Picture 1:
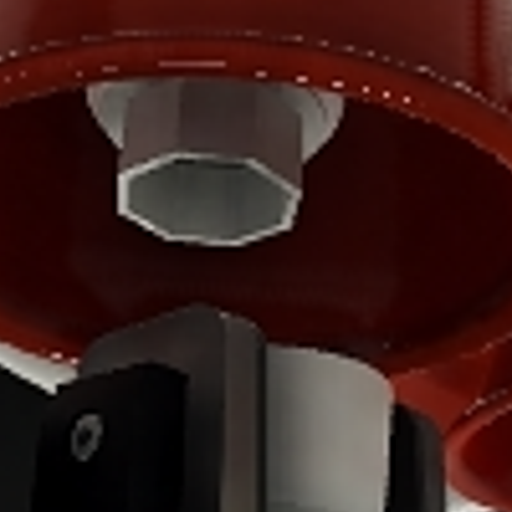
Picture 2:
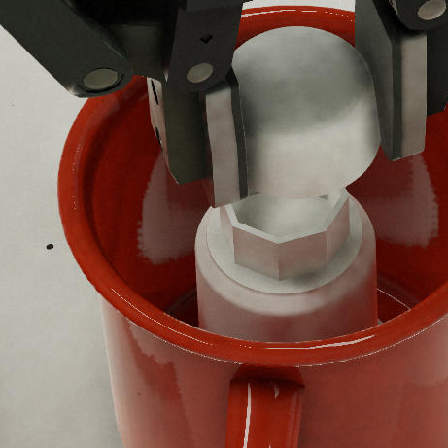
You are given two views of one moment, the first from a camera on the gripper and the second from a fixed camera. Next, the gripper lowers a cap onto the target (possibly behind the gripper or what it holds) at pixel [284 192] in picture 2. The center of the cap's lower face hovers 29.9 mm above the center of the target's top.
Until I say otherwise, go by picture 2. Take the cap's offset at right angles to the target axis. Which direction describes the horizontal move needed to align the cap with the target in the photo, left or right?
Left
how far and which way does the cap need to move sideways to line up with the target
3 mm left
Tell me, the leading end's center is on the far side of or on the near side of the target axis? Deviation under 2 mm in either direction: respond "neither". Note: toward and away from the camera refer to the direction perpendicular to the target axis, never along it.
near side
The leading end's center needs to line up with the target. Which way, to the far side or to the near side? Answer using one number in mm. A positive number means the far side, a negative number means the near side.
10
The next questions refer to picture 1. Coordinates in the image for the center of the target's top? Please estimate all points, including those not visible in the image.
(207, 201)
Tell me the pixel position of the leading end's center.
(256, 395)
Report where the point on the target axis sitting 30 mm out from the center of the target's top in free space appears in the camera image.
(191, 411)
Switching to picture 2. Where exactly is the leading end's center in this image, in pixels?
(297, 133)
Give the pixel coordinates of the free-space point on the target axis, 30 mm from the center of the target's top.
(280, 94)
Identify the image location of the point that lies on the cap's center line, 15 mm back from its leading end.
(294, 82)
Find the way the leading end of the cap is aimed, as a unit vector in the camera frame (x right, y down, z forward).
[0.06, 0.62, 0.79]
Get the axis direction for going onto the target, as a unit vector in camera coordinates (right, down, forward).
[0.05, 0.63, 0.78]
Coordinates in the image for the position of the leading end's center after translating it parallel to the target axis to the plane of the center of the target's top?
(300, 230)
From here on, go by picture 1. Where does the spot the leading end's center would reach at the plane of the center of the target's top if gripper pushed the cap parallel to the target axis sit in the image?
(267, 178)
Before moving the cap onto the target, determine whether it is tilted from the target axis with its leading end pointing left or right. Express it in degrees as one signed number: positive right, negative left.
-1
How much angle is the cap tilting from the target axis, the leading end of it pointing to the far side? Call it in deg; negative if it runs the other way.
0
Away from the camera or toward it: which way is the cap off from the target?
toward
